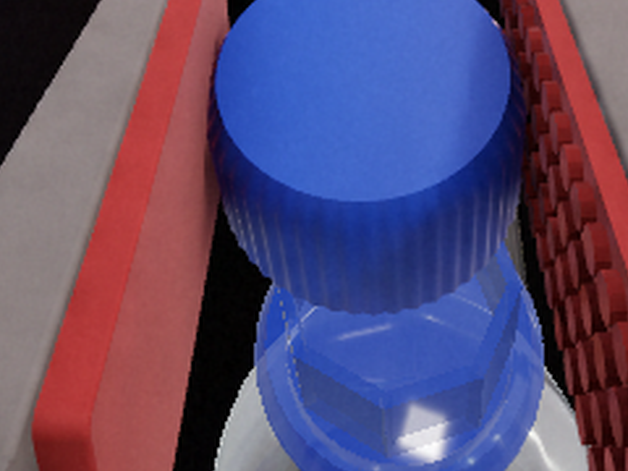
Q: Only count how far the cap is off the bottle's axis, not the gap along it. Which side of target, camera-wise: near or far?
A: Far.

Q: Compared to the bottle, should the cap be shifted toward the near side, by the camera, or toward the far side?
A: Toward the near side, 8 mm.

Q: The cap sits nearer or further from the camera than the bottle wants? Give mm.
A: Further, 8 mm.

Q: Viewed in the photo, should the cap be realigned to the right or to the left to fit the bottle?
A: Right

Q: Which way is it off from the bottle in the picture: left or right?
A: Left

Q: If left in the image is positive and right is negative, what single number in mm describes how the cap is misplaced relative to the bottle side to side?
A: +2 mm
